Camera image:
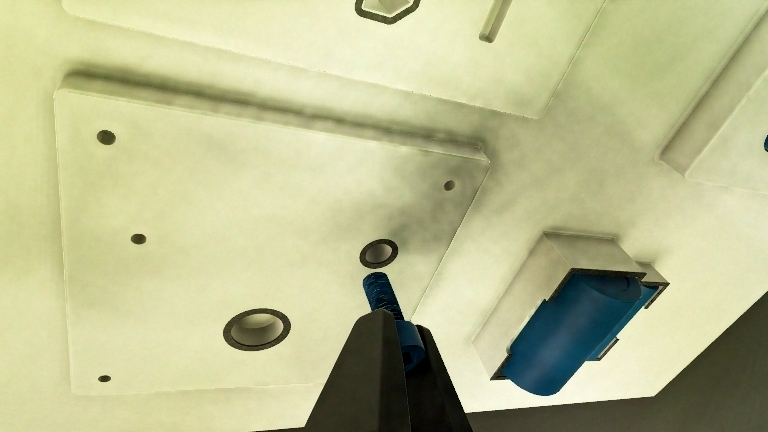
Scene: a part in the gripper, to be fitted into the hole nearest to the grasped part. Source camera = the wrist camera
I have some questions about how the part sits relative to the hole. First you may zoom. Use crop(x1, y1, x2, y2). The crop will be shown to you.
crop(320, 230, 420, 330)
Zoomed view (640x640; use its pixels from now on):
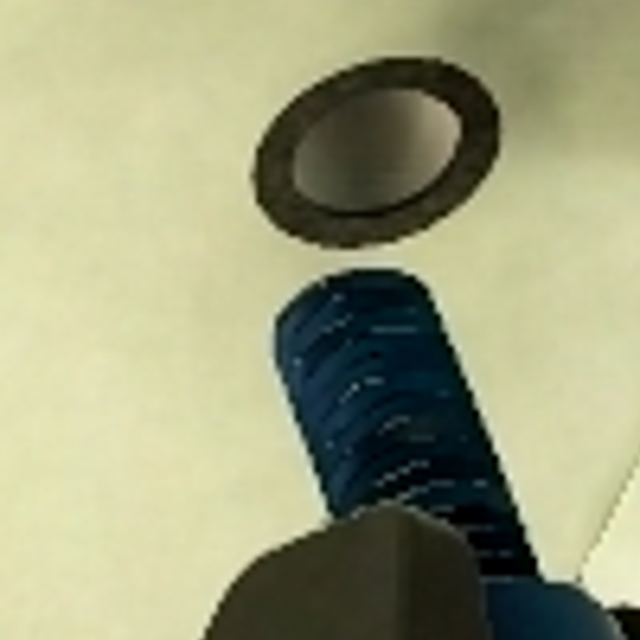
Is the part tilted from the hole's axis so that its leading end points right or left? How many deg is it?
0 deg
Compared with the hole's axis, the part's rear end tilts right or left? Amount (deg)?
0 deg
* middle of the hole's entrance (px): (377, 156)
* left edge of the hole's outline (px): (295, 186)
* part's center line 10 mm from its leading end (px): (407, 479)
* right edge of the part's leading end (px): (432, 289)
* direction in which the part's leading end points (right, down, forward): [-0.27, -0.62, 0.73]
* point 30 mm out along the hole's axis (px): (557, 626)
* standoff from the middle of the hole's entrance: 9.7 mm
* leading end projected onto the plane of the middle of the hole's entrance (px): (302, 182)
